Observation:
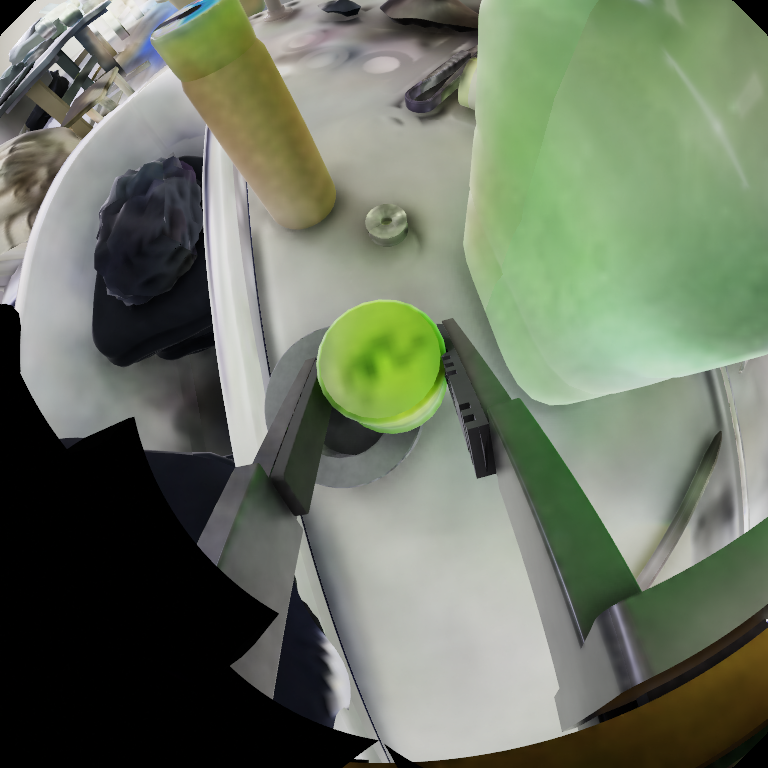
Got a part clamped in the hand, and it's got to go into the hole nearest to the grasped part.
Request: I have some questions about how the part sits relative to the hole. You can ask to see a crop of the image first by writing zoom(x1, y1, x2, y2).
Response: zoom(240, 210, 560, 530)
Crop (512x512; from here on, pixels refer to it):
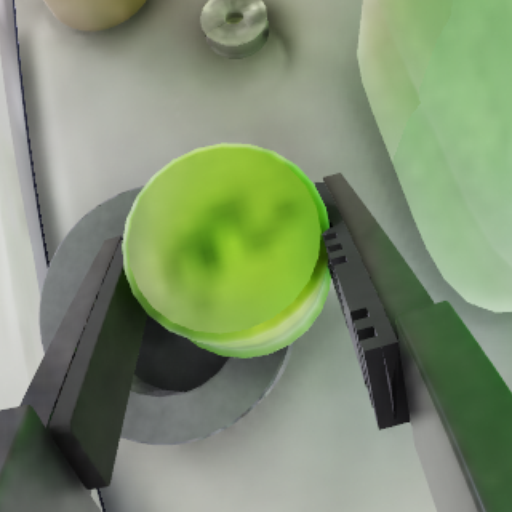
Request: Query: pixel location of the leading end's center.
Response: (243, 270)
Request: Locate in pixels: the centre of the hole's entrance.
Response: (157, 311)
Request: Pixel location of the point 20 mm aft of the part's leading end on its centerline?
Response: (224, 248)
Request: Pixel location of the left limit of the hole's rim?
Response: (78, 312)
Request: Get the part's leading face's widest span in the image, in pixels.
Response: 172 px
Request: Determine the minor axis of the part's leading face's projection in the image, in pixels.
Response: 167 px
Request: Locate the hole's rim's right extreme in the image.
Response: (243, 311)
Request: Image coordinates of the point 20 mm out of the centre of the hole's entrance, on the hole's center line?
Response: (129, 303)
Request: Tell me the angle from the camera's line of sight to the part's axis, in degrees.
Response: 15°
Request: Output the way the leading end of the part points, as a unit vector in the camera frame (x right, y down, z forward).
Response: [0.19, 0.19, 0.96]
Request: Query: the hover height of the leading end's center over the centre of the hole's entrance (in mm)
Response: 3.5 mm
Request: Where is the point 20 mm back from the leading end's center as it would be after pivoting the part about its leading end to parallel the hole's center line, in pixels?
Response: (230, 253)
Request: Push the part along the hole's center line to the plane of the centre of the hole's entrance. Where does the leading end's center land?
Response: (245, 273)
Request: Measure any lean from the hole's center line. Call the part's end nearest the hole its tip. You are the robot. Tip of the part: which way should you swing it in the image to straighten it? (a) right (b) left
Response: b
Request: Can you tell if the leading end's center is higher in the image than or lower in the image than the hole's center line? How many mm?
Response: higher, 8.3 mm
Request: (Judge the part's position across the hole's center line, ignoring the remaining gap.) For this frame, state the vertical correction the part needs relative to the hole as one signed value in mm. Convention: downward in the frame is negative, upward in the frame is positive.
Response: -8.3 mm
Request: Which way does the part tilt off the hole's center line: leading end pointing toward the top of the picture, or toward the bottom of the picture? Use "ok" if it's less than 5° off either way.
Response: ok
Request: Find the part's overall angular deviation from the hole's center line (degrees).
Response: 4°
